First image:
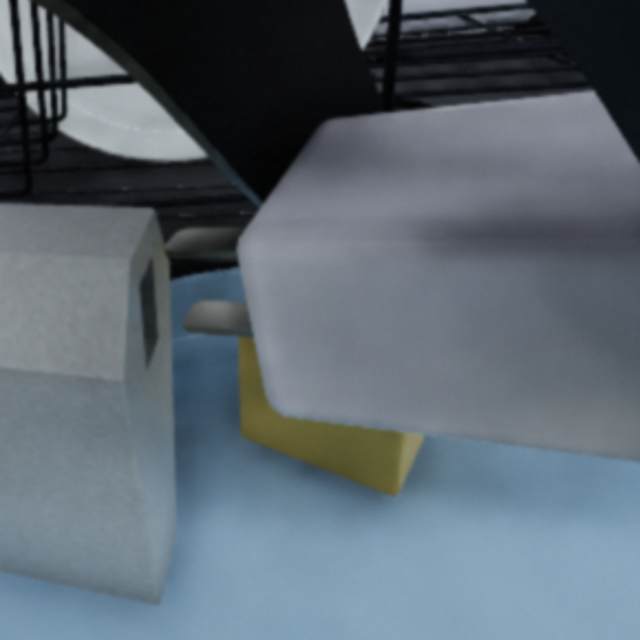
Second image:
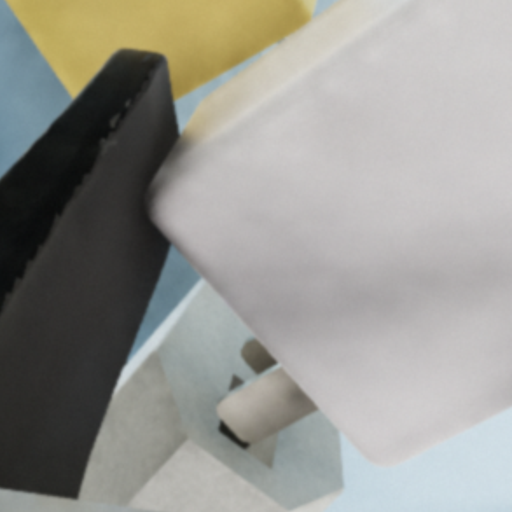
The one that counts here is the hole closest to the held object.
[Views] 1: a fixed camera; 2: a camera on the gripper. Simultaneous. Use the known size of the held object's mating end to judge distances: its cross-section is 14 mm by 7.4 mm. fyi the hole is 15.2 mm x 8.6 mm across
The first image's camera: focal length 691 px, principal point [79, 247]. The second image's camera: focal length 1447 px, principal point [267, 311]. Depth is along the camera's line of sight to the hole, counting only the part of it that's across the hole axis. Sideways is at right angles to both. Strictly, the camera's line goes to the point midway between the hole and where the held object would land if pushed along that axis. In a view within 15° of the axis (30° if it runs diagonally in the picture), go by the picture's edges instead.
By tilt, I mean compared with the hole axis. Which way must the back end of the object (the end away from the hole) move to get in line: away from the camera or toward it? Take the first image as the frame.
Away from the camera

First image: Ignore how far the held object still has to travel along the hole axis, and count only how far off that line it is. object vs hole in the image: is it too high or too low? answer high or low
high

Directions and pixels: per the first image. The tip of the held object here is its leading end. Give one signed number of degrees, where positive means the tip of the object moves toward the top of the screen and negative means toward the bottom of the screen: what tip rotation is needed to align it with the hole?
1.5

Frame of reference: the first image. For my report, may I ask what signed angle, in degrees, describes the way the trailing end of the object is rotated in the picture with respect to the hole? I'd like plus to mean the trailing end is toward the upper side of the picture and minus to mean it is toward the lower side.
+1.5°

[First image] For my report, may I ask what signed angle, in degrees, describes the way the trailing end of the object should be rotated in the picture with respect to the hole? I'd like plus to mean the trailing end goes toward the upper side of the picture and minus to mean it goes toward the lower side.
-1.5°

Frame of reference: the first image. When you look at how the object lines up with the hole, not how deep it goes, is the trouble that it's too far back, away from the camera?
Yes
